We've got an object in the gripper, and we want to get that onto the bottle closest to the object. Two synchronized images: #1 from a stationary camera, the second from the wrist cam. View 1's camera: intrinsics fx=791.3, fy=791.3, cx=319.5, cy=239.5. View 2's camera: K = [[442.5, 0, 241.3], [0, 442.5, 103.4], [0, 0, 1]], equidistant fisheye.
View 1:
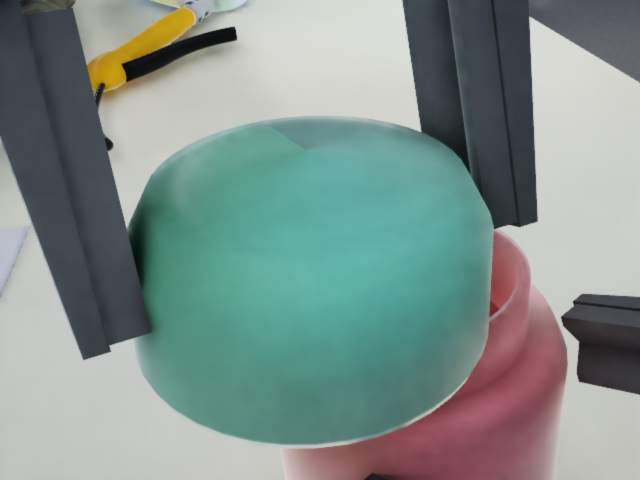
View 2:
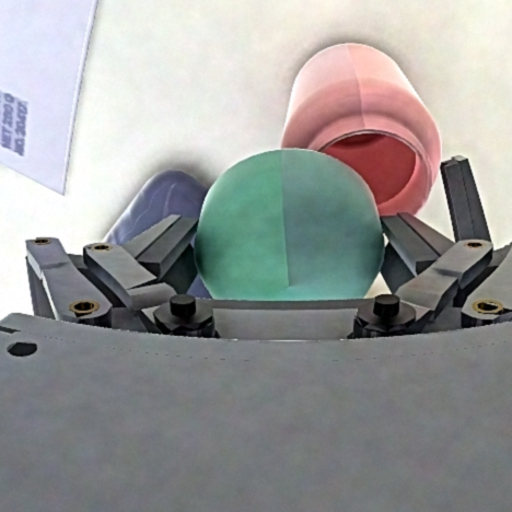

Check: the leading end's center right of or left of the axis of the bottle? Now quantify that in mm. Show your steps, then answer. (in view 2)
Leading end at (289, 222), bottle at (366, 186)
Gap along the axis ≈ 7.7 mm
Pushed straight on, it lands at (290, 212)
Its miss has a component of 76.3 px left
Scale that way ≈ 2.33 px/mm
Offset = 76.3 / 2.33 = 32.7 mm
Final answer: 32.7 mm left

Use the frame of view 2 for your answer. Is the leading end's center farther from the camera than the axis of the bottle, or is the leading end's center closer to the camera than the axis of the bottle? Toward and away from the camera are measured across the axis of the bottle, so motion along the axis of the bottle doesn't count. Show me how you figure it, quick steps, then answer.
View 2: leading end at (289, 222), bottle at (366, 186)
View 1: leading end at (313, 324), bottle at (412, 272)
Let g be the gap along the axis, d the offset away from view 2's camera, and s the offset to the right in view 2
s ≈ -32.7 mm
In view 2 it looks 9.4 mm out along the axis: 0.5 g + 0.85 d + 0.15 s = 9.4
In view 1 it looks -10.5 mm out along the axis: 0.8 g - 0.51 d + 0.32 s = -10.5
Solving: g = 7.8 mm, d = 12.3 mm
Final answer: Farther

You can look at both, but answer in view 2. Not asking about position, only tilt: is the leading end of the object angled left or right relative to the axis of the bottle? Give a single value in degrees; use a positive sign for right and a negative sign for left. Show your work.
Leading end at (289, 222)
30 mm back along its center line: (289, 267)
If it were straight, that would be at (282, 267)
The difference has a component of 6.4 px right
At about 2.73 px/mm, that's 6.4 / 2.73 = 2.3 mm
Its back end leans asin(2.3 / 30) = 4° that way, so its leading end points left
Final answer: -4
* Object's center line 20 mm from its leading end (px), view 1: (310, 245)
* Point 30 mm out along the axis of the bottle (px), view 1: (408, 164)
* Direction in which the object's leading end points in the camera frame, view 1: [0.02, 0.85, 0.53]
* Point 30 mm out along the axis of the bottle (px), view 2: (372, 226)
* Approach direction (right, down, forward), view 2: [0.17, -0.32, 0.93]
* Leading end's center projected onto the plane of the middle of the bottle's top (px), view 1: (316, 351)

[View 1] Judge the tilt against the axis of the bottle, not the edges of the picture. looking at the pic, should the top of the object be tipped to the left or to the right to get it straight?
left

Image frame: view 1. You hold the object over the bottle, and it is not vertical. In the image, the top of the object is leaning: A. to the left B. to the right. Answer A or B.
B

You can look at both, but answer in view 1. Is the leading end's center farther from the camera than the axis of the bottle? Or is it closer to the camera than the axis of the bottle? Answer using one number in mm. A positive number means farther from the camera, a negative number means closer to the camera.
-26.1
